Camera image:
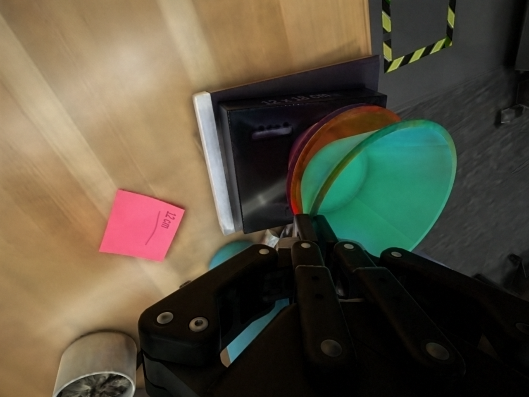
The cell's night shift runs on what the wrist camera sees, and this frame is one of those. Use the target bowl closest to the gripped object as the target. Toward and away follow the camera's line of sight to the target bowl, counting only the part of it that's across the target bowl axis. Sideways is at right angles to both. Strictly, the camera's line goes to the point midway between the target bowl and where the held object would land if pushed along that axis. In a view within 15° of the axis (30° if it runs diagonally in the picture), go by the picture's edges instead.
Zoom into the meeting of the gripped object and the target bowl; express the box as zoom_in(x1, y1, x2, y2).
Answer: zoom_in(180, 40, 470, 330)
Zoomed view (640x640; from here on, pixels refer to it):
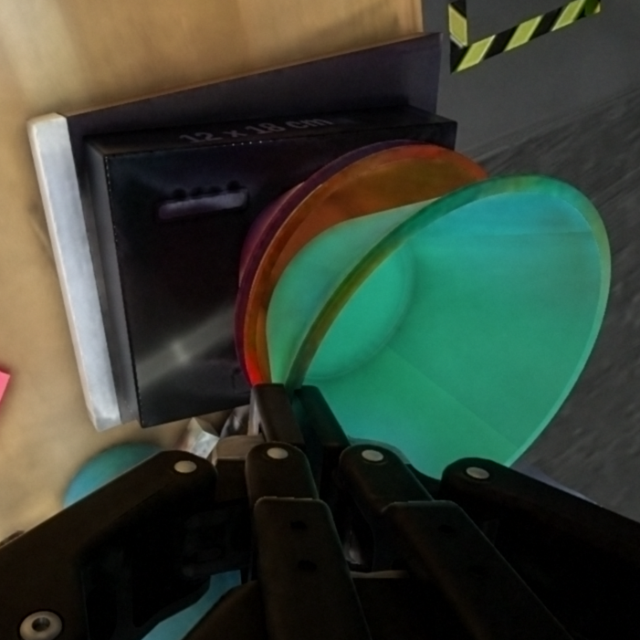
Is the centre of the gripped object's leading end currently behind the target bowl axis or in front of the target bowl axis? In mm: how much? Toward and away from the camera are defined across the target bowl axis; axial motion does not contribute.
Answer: in front, 24.8 mm
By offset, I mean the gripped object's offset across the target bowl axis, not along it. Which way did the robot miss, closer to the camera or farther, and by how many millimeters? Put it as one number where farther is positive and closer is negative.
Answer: -24.8 mm
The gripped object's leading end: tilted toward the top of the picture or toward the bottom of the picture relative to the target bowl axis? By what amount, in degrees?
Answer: up, 1 degree
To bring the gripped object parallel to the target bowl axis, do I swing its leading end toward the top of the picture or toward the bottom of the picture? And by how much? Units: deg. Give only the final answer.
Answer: down, 1 degree
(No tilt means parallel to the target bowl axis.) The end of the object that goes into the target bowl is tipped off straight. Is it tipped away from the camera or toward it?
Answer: toward
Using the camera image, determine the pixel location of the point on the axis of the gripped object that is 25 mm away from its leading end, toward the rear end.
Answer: (385, 332)
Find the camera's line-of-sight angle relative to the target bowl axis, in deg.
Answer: 46 degrees
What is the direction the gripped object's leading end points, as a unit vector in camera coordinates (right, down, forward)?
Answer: [-0.41, -0.47, 0.78]
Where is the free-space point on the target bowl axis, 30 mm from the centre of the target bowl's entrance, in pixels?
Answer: (440, 340)
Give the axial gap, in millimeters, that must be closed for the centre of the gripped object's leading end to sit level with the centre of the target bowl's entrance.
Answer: 4.0 mm
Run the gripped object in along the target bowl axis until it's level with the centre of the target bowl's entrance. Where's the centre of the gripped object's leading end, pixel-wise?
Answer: (334, 297)
